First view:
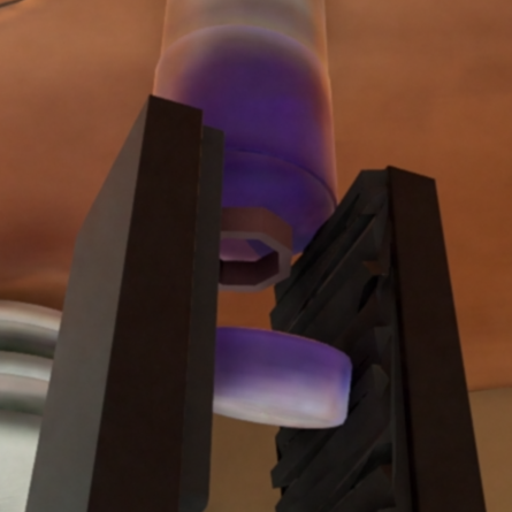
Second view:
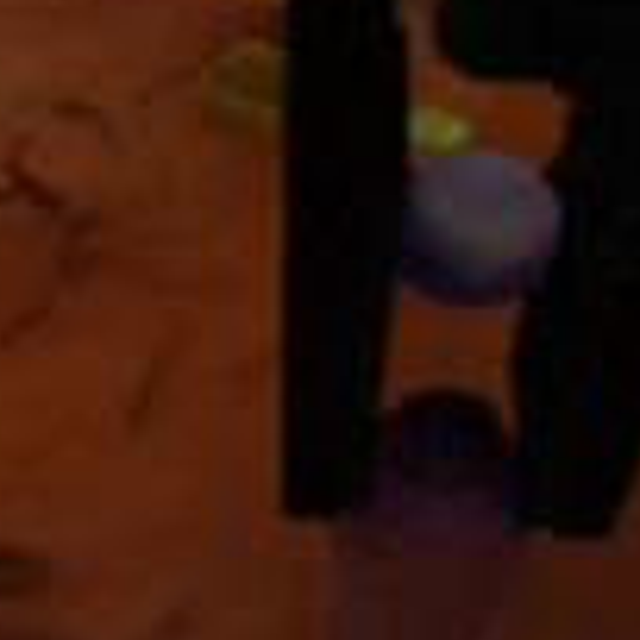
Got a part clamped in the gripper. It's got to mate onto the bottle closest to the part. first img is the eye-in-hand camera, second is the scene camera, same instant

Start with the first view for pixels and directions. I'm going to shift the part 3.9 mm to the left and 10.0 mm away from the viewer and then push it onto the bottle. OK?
No. Tilt the part's back end 8.1 deg to the right and 19.4 deg toward the viewer, pivoting on its leading end. Then make that move, and guide it straight on.
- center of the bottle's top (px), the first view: [239, 262]
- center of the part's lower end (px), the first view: [272, 345]
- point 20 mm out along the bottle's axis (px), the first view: [236, 409]
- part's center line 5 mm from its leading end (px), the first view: [265, 392]
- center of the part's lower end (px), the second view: [467, 246]
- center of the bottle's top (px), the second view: [447, 427]
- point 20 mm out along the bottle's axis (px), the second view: [476, 298]
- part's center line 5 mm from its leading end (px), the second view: [474, 223]
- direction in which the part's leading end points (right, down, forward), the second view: [0.05, 0.33, 0.94]
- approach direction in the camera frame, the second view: [0.01, 0.65, 0.76]
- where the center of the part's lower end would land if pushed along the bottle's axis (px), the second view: [443, 361]
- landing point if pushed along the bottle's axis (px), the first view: [273, 213]
